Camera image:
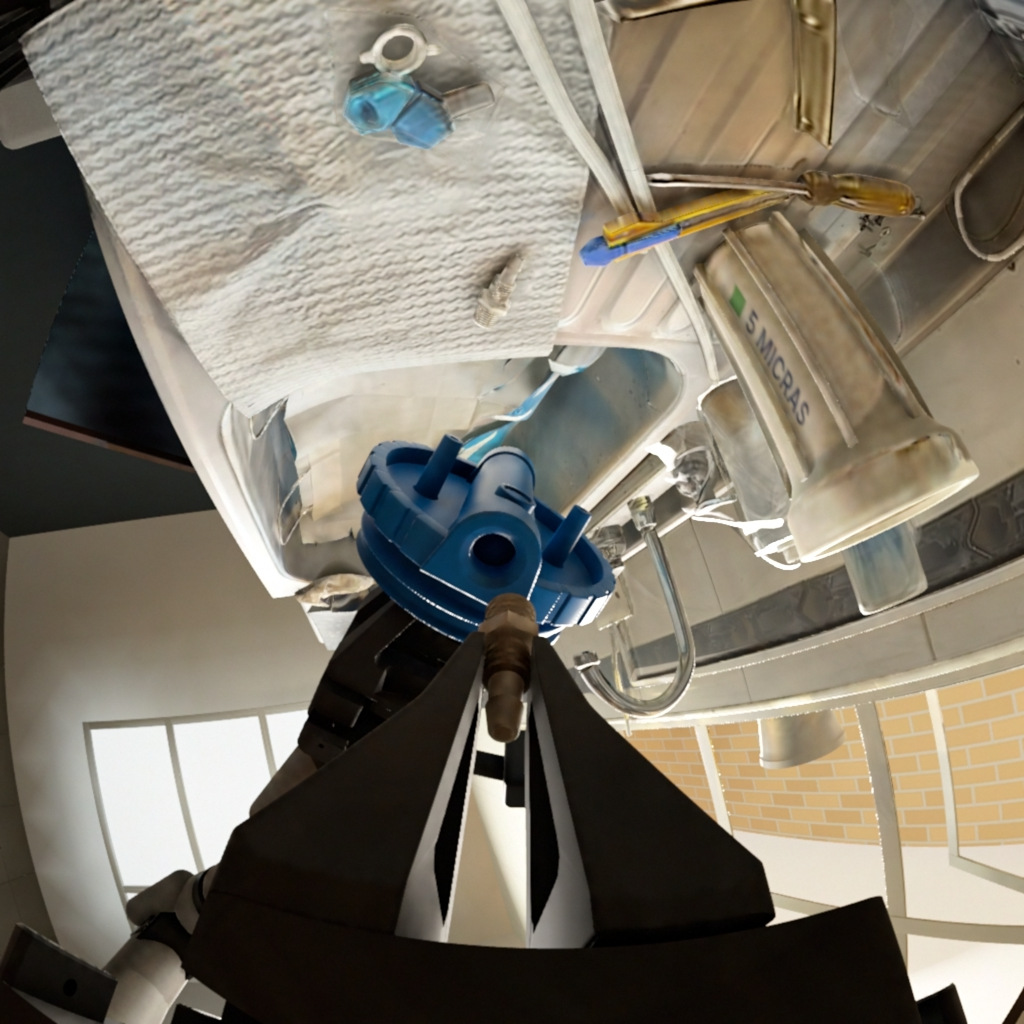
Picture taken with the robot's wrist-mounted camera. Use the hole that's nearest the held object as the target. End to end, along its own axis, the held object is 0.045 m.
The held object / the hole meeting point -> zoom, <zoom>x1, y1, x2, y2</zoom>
<zoom>410, 500, 730, 820</zoom>
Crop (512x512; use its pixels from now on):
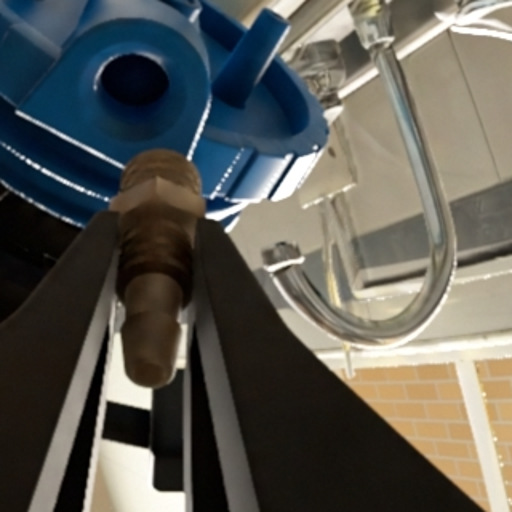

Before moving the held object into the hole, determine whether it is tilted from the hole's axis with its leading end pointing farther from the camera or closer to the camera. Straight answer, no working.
closer

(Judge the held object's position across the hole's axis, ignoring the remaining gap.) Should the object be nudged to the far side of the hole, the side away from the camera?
No
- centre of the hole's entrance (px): [132, 93]
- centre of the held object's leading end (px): [160, 181]
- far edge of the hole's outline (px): [128, 136]
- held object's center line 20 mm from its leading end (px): [156, 254]
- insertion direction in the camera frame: [0.02, -0.29, 0.96]
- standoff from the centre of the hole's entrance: 14.6 mm
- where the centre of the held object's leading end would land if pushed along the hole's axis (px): [162, 143]
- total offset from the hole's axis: 11.3 mm
